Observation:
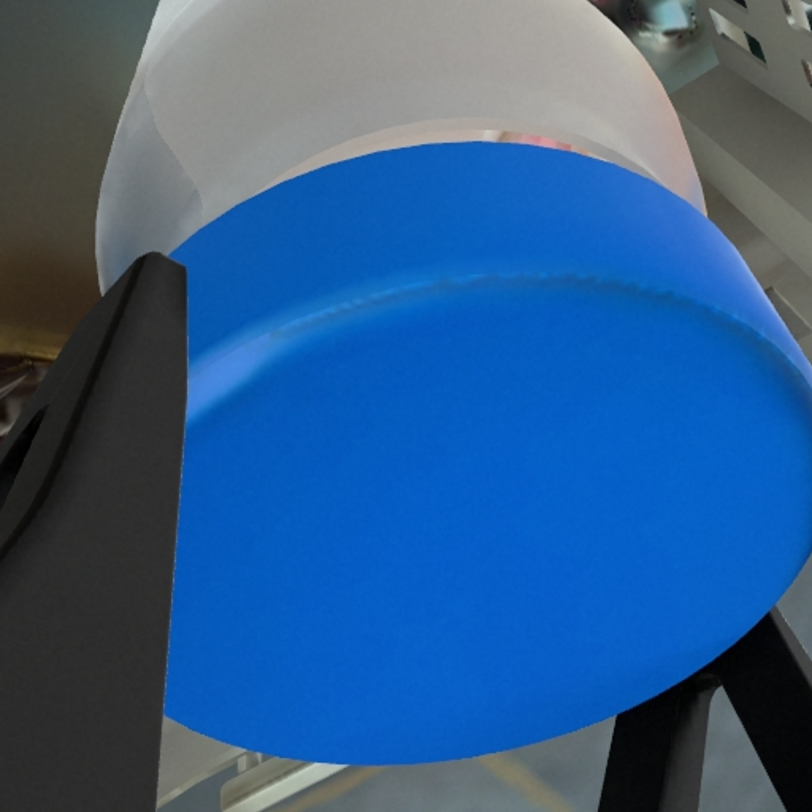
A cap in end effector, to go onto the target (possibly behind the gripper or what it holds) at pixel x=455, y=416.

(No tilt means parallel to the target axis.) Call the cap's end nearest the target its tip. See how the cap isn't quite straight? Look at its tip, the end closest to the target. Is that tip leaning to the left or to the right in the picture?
Right
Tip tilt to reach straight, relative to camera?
10° away from the camera.
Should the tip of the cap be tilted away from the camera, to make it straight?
Yes
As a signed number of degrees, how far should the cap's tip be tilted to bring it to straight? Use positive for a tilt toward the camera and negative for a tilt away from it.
-10°
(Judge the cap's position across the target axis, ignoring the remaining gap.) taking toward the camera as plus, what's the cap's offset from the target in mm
+0.8 mm
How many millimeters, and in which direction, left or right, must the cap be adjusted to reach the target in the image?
2.9 mm, right
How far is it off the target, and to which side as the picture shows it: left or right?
2.9 mm to the left
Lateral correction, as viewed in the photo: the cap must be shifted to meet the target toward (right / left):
Right
